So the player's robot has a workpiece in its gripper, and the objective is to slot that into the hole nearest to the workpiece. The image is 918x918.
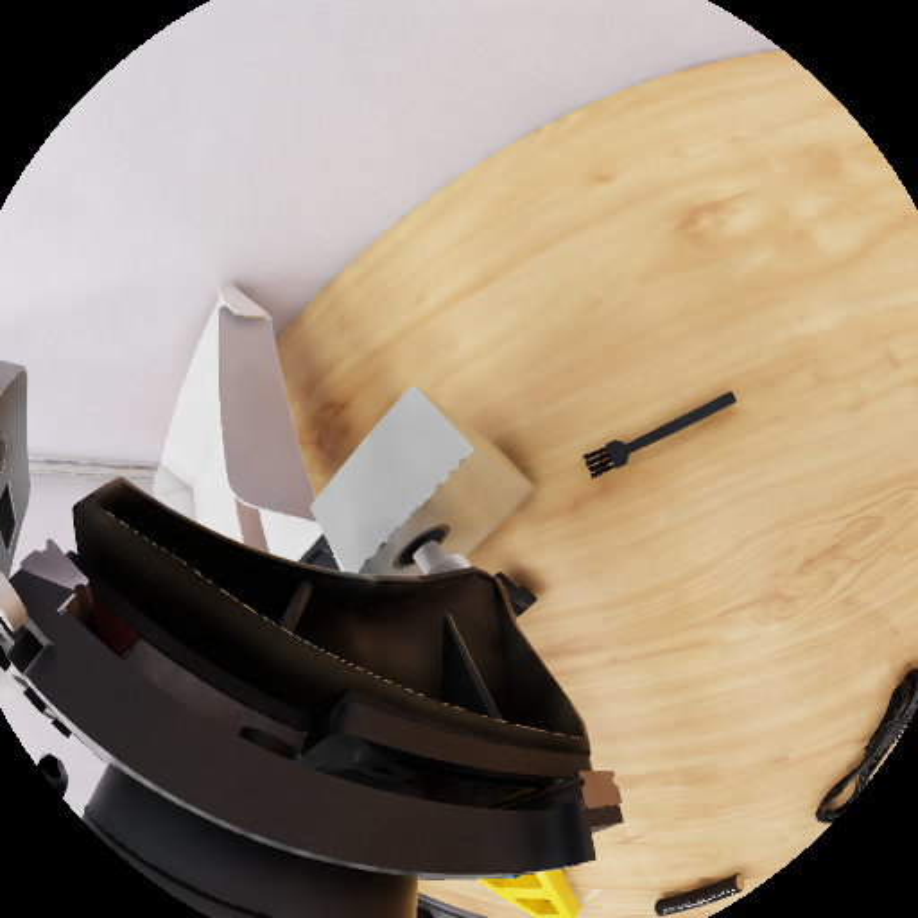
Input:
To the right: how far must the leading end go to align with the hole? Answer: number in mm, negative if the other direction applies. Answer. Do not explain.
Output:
-0.4
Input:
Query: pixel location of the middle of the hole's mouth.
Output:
(421, 547)
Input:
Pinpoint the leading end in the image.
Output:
(424, 550)
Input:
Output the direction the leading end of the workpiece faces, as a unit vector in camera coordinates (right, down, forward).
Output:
[-0.61, -0.62, 0.49]
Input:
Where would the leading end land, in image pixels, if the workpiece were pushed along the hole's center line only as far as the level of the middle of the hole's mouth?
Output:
(423, 548)
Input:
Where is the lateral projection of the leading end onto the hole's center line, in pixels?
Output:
(422, 548)
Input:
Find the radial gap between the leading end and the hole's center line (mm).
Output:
2.7
